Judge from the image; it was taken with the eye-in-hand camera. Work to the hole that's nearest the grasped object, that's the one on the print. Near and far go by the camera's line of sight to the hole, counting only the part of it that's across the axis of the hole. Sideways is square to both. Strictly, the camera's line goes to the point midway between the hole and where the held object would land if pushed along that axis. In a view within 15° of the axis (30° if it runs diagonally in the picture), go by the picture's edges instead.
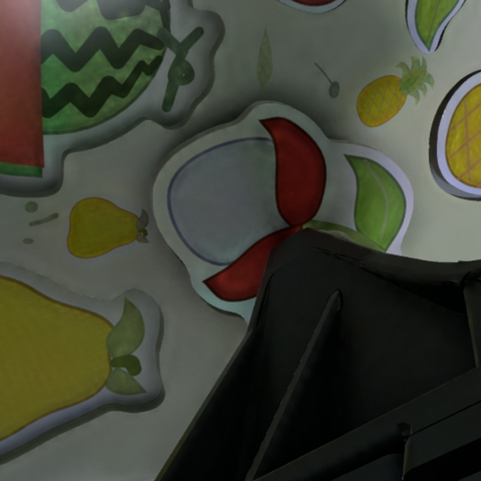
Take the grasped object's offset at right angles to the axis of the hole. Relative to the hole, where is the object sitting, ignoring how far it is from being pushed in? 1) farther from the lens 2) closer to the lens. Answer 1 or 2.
2
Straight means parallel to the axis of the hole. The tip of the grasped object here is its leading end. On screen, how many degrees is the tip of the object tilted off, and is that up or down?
4°, up
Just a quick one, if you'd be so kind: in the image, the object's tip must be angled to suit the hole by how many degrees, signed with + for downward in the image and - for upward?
+4°
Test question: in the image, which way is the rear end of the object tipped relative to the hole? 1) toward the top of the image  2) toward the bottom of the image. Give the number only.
2
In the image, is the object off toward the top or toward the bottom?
Top
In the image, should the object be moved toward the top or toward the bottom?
Bottom
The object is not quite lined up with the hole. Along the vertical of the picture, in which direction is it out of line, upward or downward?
Upward
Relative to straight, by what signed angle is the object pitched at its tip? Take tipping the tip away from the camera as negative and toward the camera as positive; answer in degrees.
-6°
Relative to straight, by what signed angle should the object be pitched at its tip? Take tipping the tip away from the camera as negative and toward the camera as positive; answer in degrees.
+6°
